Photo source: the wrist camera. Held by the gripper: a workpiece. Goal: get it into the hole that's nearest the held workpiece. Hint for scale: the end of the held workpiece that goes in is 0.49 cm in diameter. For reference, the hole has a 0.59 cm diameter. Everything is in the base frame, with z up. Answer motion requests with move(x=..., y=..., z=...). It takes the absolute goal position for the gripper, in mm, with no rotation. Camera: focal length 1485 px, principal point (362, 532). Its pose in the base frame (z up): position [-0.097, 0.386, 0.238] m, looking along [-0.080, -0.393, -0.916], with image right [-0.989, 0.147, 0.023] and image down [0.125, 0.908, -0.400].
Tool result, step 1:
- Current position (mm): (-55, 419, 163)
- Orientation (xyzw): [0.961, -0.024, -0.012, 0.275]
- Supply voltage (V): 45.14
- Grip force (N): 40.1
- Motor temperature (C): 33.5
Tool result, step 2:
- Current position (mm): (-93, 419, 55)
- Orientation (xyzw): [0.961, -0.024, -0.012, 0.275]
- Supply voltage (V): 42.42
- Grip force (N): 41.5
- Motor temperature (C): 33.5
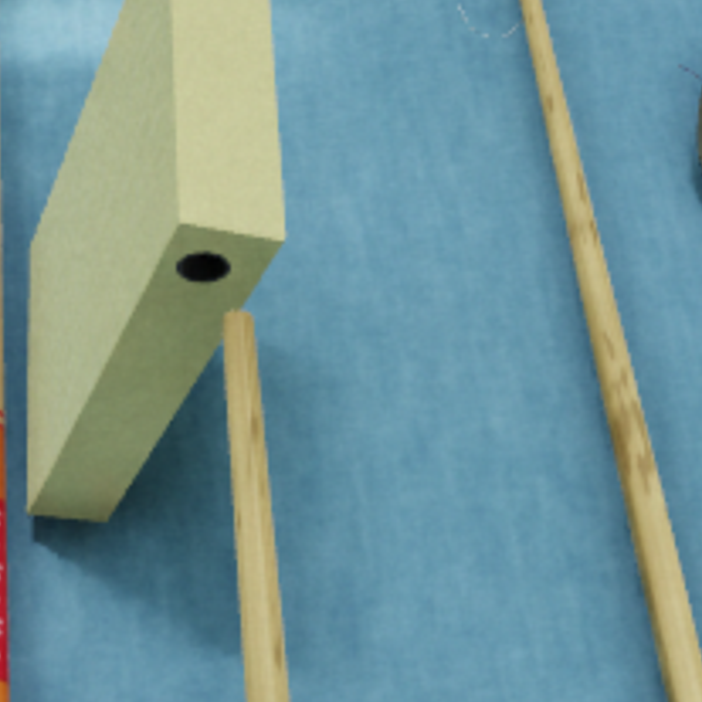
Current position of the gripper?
(-93, 419, 55)
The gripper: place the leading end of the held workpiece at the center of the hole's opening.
move(x=-90, y=412, z=55)
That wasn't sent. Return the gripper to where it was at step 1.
move(x=-55, y=419, z=163)
